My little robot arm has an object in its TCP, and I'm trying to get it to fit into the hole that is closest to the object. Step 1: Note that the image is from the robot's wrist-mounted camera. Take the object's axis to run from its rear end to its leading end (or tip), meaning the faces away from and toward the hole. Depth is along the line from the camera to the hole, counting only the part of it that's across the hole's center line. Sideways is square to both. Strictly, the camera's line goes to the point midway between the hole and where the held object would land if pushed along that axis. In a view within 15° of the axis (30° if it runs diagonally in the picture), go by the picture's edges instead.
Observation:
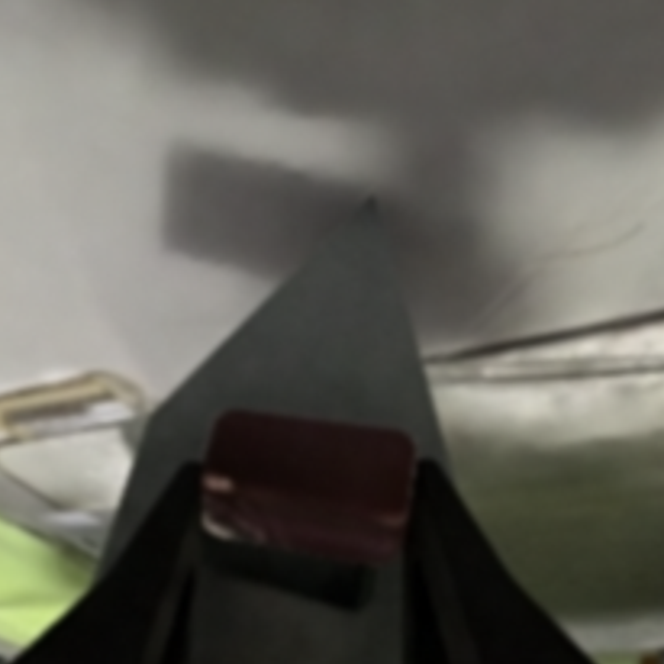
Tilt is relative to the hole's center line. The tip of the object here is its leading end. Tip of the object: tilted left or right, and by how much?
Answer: Right by 15°
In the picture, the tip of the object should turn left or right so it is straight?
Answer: left
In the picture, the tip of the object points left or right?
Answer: right
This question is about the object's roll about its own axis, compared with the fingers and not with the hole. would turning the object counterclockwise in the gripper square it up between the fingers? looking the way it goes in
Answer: yes
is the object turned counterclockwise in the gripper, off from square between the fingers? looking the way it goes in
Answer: no
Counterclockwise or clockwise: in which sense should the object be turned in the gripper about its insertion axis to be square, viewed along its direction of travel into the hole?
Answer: Counterclockwise
